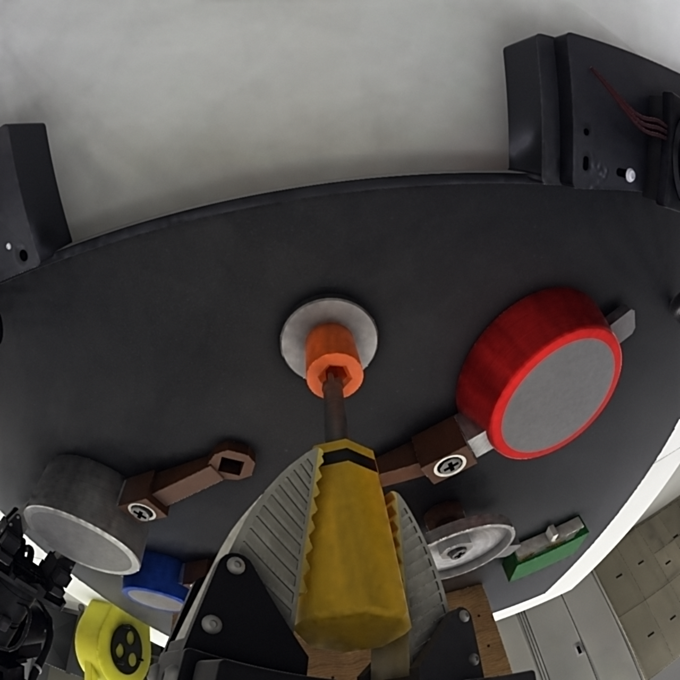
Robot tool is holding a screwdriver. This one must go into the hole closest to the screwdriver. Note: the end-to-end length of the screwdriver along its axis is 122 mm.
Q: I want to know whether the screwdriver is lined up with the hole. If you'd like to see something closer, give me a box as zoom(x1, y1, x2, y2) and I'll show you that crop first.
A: zoom(290, 330, 390, 430)
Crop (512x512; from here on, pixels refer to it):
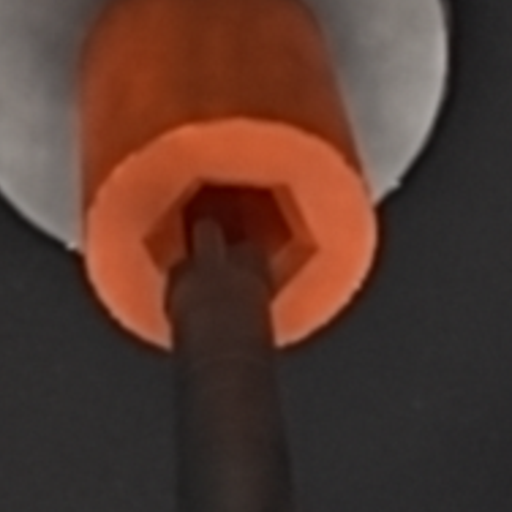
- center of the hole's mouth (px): (230, 244)
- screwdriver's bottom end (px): (216, 258)
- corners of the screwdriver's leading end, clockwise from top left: (202, 208), (271, 244), (230, 306), (161, 271)
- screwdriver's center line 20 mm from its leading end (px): (224, 364)
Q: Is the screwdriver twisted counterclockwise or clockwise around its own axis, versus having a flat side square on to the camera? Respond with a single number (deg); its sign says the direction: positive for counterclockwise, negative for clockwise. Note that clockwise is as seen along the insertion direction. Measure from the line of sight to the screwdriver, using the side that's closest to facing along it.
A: -34.5
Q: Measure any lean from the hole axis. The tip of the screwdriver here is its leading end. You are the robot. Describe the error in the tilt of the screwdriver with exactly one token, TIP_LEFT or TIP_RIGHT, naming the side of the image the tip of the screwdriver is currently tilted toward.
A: TIP_RIGHT
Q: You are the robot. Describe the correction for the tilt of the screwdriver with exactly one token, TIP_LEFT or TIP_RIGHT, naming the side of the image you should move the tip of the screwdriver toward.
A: TIP_LEFT
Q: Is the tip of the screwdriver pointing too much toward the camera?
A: No
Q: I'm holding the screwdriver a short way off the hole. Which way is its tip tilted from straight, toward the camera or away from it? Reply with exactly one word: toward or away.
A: away
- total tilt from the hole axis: 10.5°
